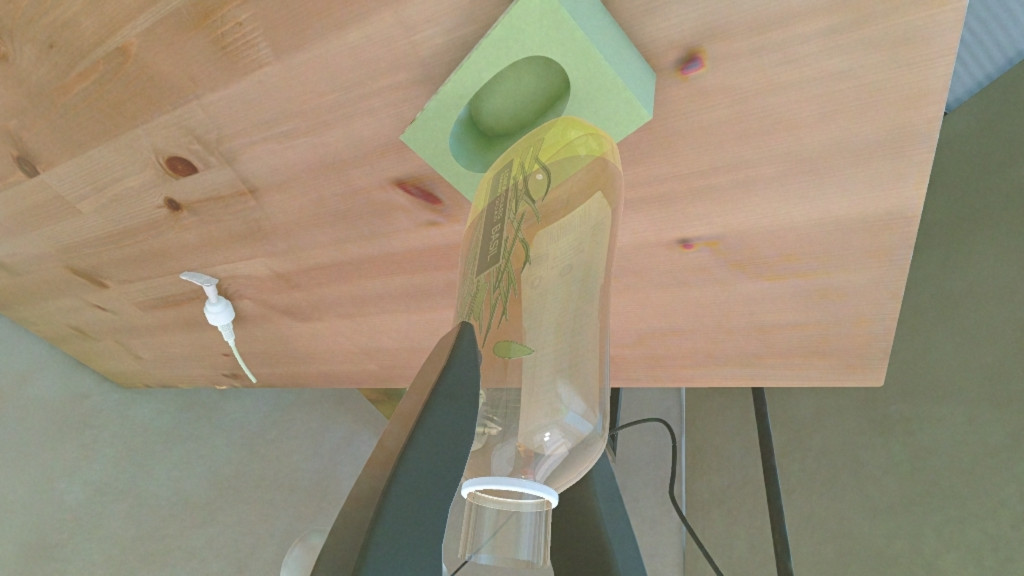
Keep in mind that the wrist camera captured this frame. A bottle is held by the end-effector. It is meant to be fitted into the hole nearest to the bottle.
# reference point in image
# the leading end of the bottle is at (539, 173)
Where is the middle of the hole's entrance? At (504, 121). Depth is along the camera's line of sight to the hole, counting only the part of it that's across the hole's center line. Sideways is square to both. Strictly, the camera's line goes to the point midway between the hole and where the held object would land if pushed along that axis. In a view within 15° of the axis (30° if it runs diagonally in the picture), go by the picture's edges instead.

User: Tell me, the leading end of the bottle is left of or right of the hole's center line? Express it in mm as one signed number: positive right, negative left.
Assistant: 24.3
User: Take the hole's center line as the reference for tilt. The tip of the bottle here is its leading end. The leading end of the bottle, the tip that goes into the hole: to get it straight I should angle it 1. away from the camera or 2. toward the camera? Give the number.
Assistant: 1
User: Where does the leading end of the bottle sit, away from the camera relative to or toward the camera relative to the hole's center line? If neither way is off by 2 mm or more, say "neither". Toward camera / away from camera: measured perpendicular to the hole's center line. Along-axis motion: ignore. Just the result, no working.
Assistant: Toward
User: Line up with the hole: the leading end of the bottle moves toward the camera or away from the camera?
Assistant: Away
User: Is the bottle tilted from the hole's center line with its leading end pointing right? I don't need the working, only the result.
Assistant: No
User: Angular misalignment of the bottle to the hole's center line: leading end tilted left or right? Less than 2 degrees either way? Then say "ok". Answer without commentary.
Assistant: Left
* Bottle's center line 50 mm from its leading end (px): (530, 261)
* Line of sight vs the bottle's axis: 38.4 degrees
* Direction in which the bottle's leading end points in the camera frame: [0.10, -0.79, 0.60]
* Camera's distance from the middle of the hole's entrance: 24.0 cm
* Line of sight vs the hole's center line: 31.2 degrees
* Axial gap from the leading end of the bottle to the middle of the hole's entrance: 40.4 mm
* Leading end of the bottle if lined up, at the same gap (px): (481, 165)
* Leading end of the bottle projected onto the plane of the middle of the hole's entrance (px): (556, 126)
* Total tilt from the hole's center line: 9.2 degrees
